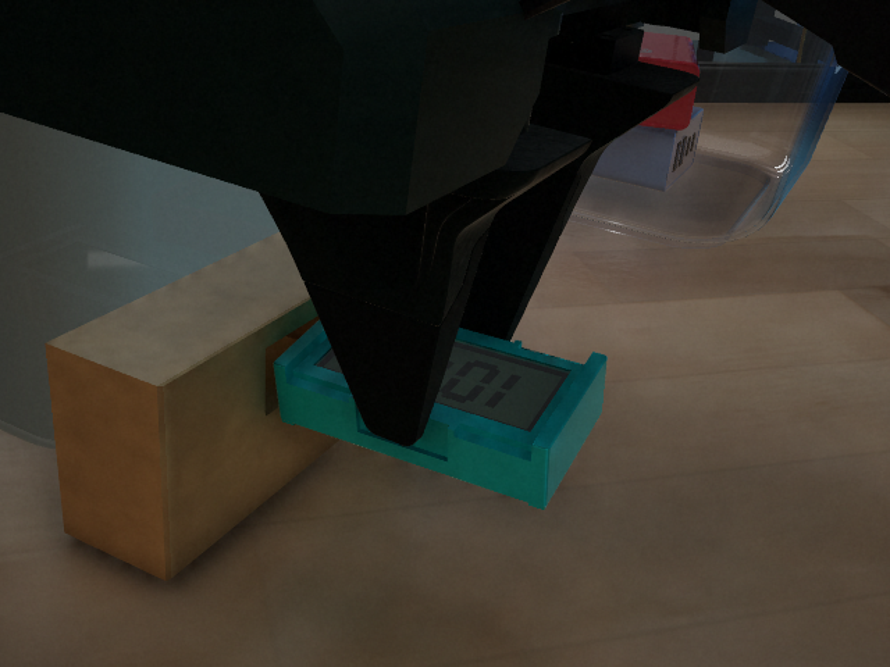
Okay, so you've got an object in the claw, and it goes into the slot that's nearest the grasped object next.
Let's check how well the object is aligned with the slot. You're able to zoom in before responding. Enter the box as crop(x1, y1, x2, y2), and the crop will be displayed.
crop(120, 100, 570, 550)
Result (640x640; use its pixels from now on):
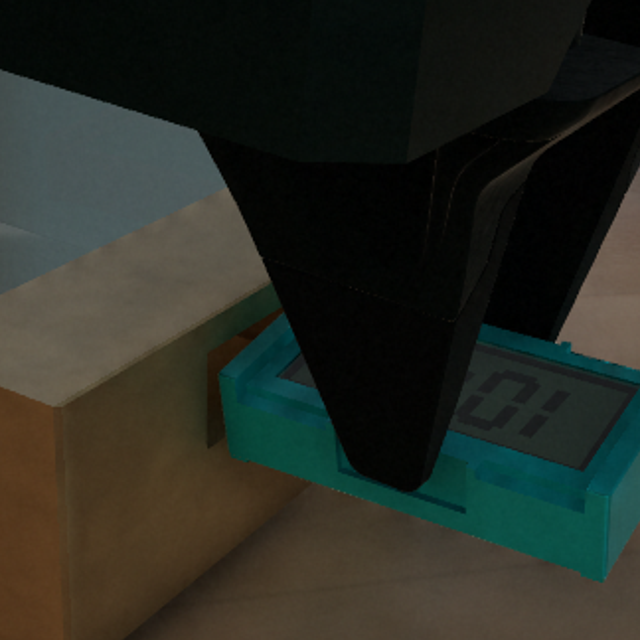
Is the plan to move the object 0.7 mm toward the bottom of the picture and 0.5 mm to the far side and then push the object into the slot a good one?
Not yet. Twist the object 10° clockwise, as seen from its tail end. Then make that move, and push it straight in.
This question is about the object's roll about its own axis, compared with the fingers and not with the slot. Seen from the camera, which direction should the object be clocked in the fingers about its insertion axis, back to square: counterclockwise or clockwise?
clockwise
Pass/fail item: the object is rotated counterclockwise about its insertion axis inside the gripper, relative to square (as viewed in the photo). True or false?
True
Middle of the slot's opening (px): [271, 359]
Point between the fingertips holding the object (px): [438, 424]
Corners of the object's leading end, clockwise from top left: [215, 373], [332, 264], [338, 344], [226, 458]
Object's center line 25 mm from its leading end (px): [420, 400]
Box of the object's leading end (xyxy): [215, 264, 338, 458]
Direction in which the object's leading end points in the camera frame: [-0.89, -0.25, 0.38]
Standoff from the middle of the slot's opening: 1.9 mm
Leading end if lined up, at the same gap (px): [281, 362]
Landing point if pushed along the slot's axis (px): [271, 354]
